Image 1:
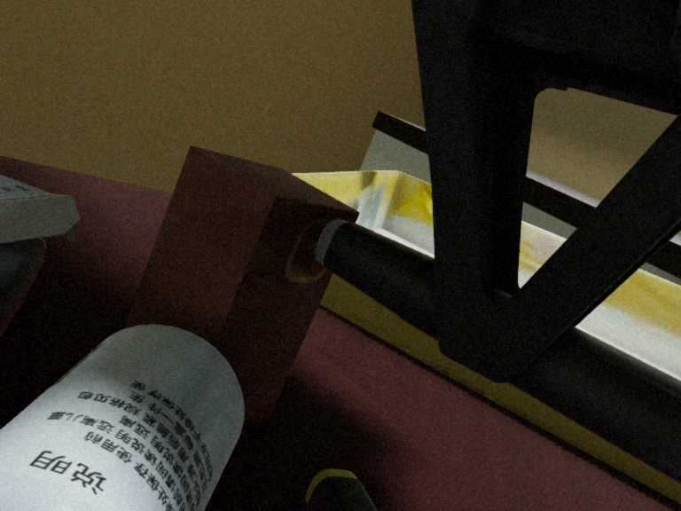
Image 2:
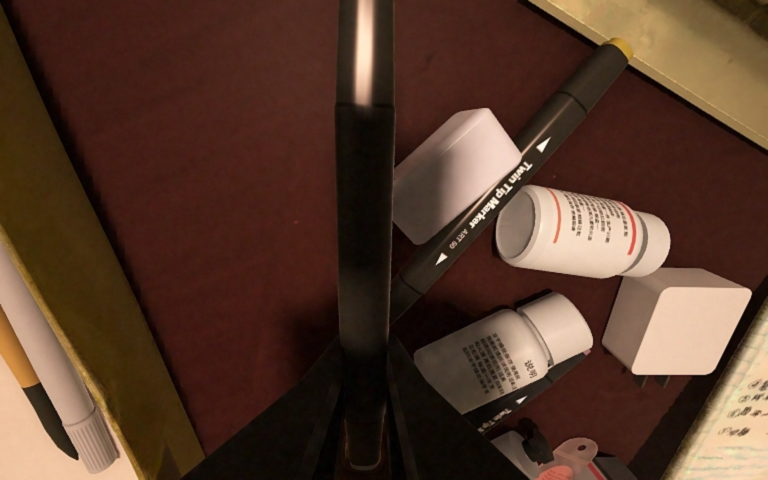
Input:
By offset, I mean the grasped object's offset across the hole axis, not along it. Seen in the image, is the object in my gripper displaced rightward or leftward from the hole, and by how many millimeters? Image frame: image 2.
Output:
Rightward, 0.8 mm
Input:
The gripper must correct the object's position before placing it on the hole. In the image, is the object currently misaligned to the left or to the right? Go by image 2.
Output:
To the right
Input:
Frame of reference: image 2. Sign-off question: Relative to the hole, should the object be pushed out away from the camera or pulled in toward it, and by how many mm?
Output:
Out away from the camera, 4.5 mm
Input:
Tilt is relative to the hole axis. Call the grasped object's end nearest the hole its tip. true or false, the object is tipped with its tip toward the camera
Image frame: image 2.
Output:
false
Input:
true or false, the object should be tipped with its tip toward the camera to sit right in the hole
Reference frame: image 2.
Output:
true
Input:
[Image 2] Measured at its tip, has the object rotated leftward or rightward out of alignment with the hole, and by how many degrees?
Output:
Rightward, 5°
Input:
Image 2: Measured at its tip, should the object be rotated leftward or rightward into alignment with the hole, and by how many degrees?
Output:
Leftward, 5°
